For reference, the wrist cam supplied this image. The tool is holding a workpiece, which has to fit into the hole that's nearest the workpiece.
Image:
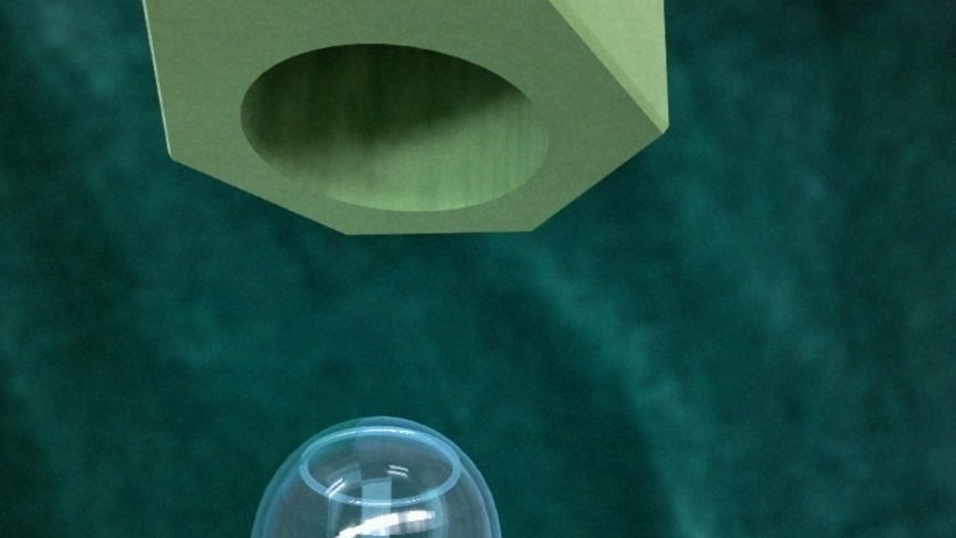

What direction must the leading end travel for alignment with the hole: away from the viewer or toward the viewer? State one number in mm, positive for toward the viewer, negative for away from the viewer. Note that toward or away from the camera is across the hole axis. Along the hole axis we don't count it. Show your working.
Leading end at x=382, y=433, hole at x=395, y=147
Gap along the axis ≈ 20.9 mm
Pushed straight in, it lands at x=399, y=213
Its miss has a component of 64.1 px away from the viewer
Scale that way ≈ 5.32 px/mm
Offset = 64.1 / 5.32 = 12.0 mm
Final answer: 12.0
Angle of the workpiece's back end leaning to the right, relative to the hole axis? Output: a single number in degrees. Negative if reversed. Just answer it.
2
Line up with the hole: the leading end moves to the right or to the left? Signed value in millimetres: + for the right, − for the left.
-0.8
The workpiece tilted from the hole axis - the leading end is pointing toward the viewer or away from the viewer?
Away
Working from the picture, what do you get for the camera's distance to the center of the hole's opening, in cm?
4.8 cm
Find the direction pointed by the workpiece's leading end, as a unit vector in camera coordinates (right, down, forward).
[-0.01, -0.75, 0.66]
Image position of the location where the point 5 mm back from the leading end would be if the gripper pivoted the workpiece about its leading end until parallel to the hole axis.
x=377, y=492
